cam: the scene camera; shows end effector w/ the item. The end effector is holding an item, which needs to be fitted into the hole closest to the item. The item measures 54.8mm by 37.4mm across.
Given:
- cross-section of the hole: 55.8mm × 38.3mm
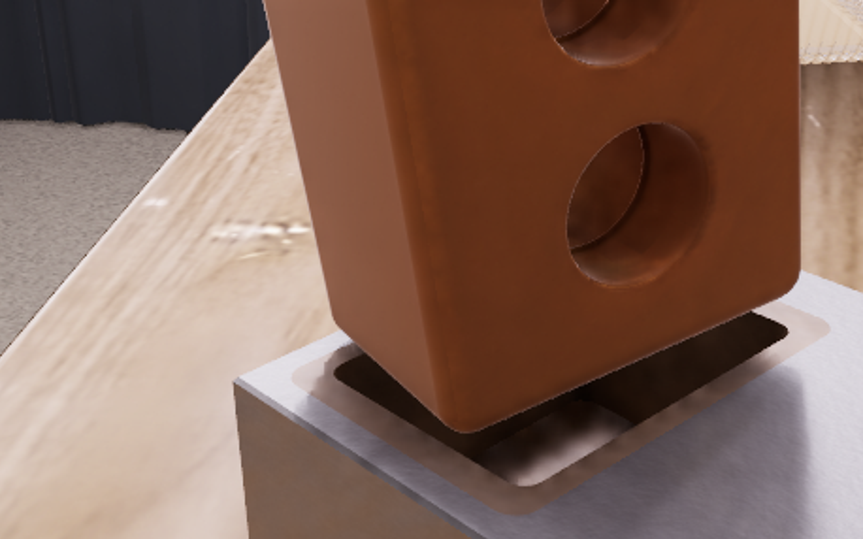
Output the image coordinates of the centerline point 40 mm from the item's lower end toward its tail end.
(528, 40)
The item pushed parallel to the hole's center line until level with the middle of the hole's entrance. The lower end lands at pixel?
(558, 349)
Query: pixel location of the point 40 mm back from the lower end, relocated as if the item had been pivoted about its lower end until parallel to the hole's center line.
(572, 34)
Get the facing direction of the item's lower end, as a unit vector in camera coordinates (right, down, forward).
[0.20, 0.83, 0.52]
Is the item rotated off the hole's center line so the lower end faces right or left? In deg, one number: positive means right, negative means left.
8
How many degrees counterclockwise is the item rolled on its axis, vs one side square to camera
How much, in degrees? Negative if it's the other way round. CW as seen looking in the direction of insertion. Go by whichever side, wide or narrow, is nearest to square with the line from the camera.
30
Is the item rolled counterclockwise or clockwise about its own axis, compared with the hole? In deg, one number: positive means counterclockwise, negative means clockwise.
-14
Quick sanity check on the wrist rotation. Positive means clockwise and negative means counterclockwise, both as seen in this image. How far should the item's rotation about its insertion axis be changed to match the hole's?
-14°
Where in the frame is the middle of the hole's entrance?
(562, 351)
